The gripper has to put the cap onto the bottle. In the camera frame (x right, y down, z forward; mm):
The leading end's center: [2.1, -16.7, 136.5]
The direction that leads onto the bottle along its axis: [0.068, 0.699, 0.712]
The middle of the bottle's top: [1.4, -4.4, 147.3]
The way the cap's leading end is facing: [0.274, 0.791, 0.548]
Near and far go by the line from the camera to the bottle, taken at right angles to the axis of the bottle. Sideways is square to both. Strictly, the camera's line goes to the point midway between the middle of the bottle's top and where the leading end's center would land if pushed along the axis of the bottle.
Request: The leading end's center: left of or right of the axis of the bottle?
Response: right
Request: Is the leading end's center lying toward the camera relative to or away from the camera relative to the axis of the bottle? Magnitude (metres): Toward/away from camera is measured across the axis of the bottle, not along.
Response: 0.0012 m away
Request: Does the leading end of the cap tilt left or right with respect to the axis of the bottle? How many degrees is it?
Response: 12° right
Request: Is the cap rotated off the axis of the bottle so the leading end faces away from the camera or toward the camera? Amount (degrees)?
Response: 11° toward
